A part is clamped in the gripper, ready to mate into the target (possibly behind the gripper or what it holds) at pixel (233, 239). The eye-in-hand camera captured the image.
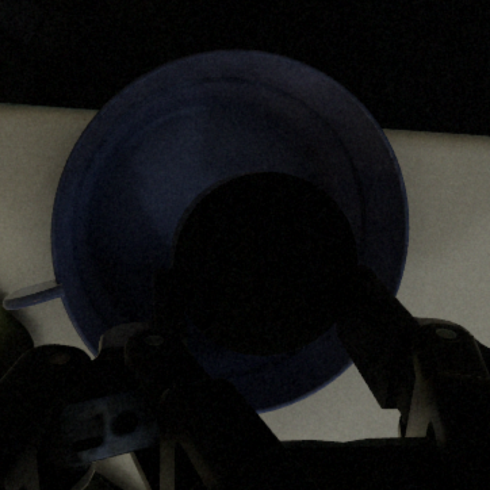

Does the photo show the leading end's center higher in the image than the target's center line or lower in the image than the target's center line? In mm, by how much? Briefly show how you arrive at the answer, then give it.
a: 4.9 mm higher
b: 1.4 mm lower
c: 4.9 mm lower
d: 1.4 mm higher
Leading end at (255, 257), target at (233, 239)
Gap along the axis ≈ 4.3 mm
Pushed straight in, it lands at (252, 255)
Its miss has a component of 16.6 px down in the image
Scale that way ≈ 3.41 px/mm
Offset = 16.6 / 3.41 = 4.9 mm
Answer: c
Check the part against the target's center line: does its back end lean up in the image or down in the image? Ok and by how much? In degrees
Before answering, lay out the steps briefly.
Leading end at (255, 257)
10 mm back along its center line: (263, 263)
If it were straight, that would be at (262, 262)
The difference has a component of 0.4 px down in the image
At about 3.68 px/mm, that's 0.4 / 3.68 = 0.1 mm
Its back end leans asin(0.1 / 10) = 1° that way, so its leading end points up in the image
Answer: 1 degree down
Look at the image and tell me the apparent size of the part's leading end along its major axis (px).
172
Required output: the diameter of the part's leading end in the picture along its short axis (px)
166
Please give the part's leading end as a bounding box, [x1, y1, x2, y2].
[170, 172, 339, 340]
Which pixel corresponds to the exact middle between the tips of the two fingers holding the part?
(258, 296)
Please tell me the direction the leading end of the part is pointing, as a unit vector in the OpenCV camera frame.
[-0.07, -0.12, 0.99]
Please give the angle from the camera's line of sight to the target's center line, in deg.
11
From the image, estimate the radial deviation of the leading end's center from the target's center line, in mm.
7.4
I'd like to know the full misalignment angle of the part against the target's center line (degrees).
1
